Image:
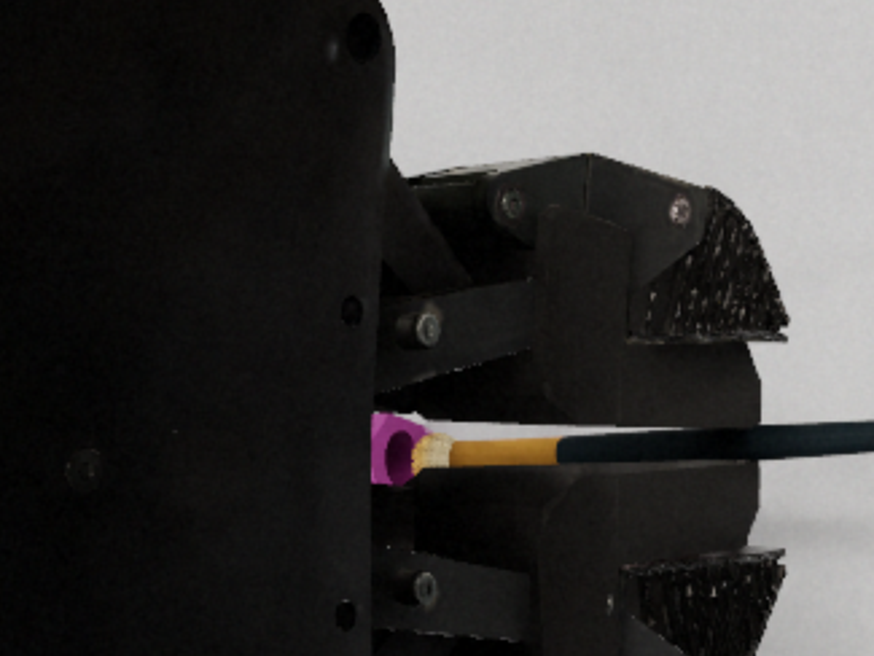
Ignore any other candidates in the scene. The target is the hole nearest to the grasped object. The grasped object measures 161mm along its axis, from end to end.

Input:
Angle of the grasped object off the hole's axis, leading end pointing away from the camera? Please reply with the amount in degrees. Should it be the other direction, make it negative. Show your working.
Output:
Leading end at x=417, y=459
50 mm back along its center line: x=561, y=452
If it were straight, that would be at x=560, y=452
The difference has a component of 1.1 px further from the camera
At about 3.06 px/mm, that's 1.1 / 3.06 = 0.4 mm
Its tail end leans asin(0.4 / 50) = 0° that way
Answer: 0
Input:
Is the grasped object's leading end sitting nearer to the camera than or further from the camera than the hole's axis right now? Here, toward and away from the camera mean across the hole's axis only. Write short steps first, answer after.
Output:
Leading end at x=417, y=459, hole at x=401, y=459
Gap along the axis ≈ 11.4 mm
Pushed straight in, it lands at x=390, y=461
Its miss has a component of 10.6 px nearer to the camera
Scale that way ≈ 2.95 px/mm
Offset = 10.6 / 2.95 = 3.6 mm
Answer: Nearer
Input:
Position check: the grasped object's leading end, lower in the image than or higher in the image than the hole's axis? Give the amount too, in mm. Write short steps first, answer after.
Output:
Leading end at x=417, y=459, hole at x=401, y=459
Gap along the axis ≈ 11.4 mm
Pushed straight in, it lands at x=390, y=461
Its miss has a component of 1.5 px toward the bottom of the picture
Scale that way ≈ 4.04 px/mm
Offset = 1.5 / 4.04 = 0.4 mm
Answer: Lower, 0.4 mm
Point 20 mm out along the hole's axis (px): x=450, y=456
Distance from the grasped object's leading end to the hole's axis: 3.6 mm
